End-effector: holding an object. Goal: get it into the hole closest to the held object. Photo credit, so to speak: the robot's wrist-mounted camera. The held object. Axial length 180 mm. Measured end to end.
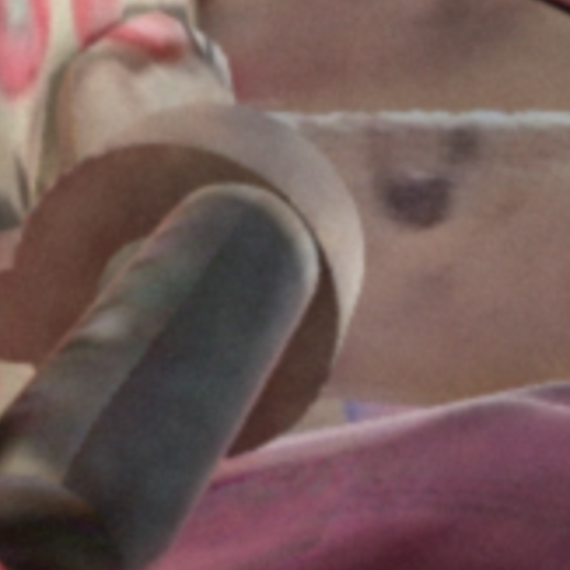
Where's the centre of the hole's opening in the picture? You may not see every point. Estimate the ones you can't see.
(169, 310)
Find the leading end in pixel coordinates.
(251, 241)
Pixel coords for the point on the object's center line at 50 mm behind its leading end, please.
(107, 465)
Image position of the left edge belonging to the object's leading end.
(187, 231)
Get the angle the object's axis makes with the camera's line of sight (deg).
33 degrees
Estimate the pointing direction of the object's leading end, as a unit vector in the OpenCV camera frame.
[0.41, -0.54, 0.73]
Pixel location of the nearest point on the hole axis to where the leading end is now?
(160, 322)
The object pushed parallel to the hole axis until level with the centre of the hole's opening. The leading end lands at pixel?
(258, 231)
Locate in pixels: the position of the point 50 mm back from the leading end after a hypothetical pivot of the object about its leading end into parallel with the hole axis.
(150, 391)
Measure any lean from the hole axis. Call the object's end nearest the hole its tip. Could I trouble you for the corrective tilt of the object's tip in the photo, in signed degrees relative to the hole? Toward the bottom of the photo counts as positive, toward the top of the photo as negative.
+11°
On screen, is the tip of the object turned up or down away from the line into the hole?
up
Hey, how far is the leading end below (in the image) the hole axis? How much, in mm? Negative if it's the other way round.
-13.8
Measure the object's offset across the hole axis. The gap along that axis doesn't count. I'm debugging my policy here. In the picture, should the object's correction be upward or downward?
Downward
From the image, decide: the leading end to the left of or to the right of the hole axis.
Right
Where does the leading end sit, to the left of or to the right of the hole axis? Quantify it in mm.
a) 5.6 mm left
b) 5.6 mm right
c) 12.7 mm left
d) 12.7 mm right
d
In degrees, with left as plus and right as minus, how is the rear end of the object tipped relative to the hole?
+5°
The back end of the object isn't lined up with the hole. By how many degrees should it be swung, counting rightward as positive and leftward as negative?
+5°
